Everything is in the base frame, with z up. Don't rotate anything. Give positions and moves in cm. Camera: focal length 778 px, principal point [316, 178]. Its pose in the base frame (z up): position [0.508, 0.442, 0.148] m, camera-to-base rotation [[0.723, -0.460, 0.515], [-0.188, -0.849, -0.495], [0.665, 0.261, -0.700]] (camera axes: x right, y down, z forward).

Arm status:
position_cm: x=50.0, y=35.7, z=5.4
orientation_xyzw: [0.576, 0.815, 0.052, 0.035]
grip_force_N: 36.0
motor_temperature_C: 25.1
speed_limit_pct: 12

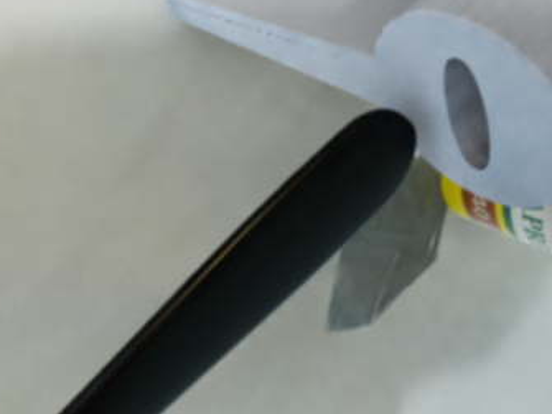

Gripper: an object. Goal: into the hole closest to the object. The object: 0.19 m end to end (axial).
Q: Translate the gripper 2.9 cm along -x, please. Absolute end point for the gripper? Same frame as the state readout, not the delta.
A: x=47.1, y=35.7, z=5.4
